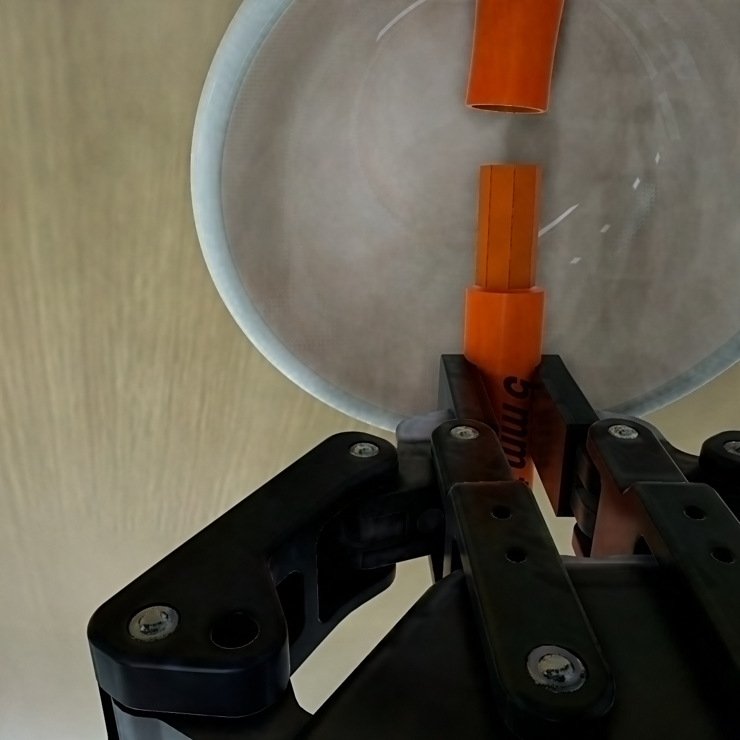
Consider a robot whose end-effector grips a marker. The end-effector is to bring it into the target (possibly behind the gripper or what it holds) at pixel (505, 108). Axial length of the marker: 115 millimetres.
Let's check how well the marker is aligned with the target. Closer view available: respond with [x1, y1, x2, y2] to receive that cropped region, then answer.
[360, 60, 650, 350]
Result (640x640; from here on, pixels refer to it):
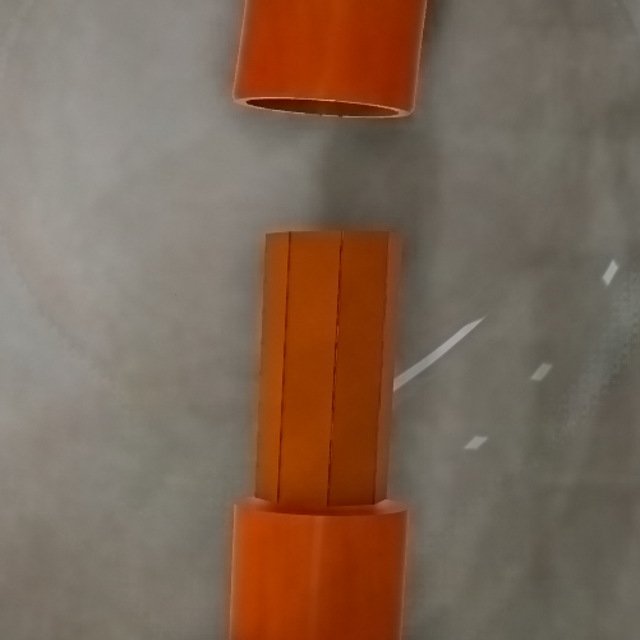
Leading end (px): (333, 233)
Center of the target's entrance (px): (321, 107)
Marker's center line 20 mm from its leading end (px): (323, 436)
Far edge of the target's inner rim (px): (321, 114)
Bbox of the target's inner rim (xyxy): [246, 98, 399, 116]
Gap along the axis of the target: 12 mm
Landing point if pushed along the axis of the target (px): (350, 109)
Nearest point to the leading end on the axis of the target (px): (305, 231)

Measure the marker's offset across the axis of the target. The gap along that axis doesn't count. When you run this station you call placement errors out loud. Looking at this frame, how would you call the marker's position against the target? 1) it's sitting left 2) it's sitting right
2

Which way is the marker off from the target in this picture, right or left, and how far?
Right, 3 mm

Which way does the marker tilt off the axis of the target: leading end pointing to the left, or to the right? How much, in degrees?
5 degrees left

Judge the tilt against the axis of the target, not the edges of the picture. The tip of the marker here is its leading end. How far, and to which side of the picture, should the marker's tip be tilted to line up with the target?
5° to the right

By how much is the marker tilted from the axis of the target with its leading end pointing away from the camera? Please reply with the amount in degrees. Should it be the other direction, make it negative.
+1

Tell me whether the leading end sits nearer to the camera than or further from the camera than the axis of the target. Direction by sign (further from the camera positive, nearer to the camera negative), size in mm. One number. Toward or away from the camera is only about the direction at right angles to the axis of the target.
0

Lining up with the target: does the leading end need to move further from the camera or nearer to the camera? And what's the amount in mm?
0 mm
